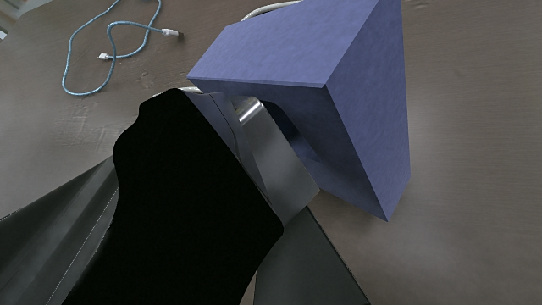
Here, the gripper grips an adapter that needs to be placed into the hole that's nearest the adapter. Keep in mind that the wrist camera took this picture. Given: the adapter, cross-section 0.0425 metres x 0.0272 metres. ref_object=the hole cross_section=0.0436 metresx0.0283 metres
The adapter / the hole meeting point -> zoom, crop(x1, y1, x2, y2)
crop(160, 20, 360, 220)
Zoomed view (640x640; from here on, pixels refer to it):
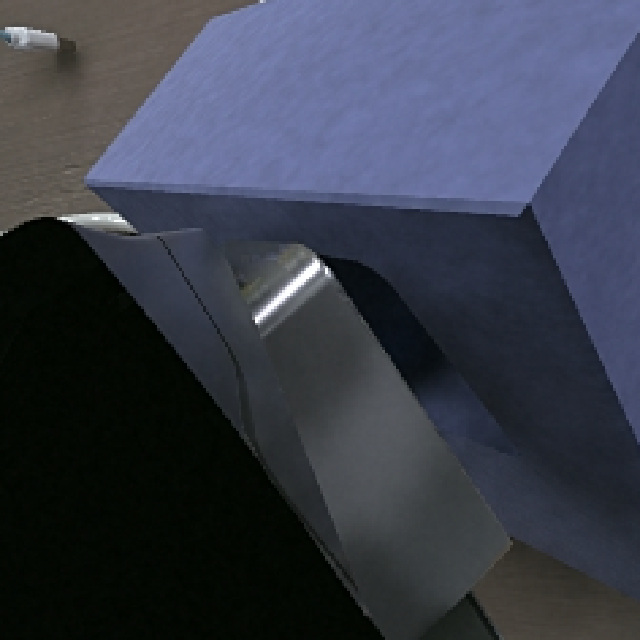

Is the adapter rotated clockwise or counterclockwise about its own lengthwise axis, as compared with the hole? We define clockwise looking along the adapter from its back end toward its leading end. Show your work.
Across its leading end, its midline runs from x=263, y=236 to x=455, y=506
Matched to the hole, that would run from x=282, y=242 to x=433, y=491
So it's rolled about 13° counterclockwise
=> counterclockwise

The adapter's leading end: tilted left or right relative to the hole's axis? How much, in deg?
right, 14 degrees

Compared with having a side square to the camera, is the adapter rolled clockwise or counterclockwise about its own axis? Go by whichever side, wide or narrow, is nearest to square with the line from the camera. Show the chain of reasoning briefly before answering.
Across its leading end, its midline runs from x=263, y=236 to x=455, y=506
Square to the camera, that would run from x=248, y=255 to x=496, y=526
So it's rolled about 29° clockwise
=> clockwise

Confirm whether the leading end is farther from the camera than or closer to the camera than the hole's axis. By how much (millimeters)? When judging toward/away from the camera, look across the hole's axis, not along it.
closer, 11.6 mm

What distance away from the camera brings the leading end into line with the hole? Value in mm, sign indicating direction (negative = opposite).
+11.6
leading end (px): x=373, y=391
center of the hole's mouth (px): x=386, y=357
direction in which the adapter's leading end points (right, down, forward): [0.72, -0.67, 0.17]
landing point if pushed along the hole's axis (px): x=407, y=339
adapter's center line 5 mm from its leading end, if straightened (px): x=349, y=427
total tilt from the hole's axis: 14 degrees
